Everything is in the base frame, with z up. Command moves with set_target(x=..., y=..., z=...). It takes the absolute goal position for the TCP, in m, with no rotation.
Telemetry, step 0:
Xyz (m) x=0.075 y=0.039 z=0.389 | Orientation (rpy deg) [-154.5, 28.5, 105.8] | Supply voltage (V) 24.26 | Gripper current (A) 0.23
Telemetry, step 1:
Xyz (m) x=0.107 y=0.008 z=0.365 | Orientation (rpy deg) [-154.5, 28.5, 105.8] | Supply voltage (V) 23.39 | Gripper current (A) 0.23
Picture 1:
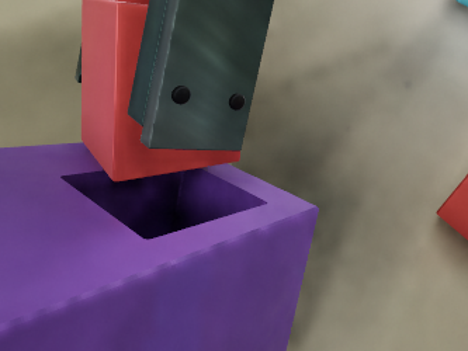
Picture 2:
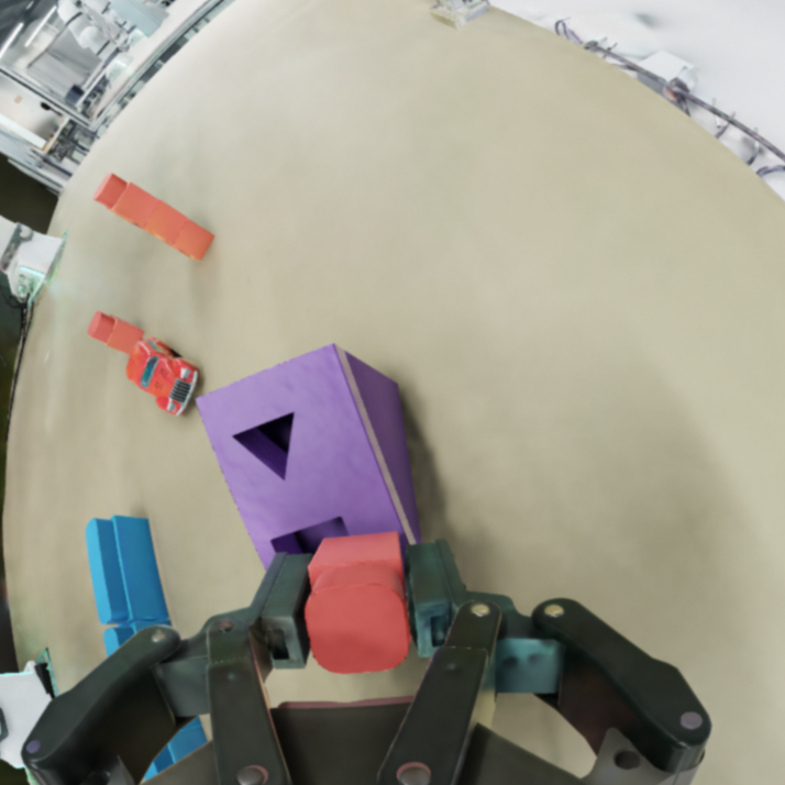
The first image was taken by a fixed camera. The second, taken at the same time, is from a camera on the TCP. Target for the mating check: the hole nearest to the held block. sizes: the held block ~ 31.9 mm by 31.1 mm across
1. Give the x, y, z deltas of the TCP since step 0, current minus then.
x=0.032 y=-0.031 z=-0.024

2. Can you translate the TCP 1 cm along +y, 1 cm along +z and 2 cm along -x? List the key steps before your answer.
Now at x=0.107 y=0.008 z=0.365
Move by x=-0.020 y=0.010 z=0.010
x: 0.107 - 0.020 = 0.087
y: 0.008 + 0.010 = 0.018
z: 0.365 + 0.010 = 0.375
So: set_target(x=0.087, y=0.018, z=0.375)
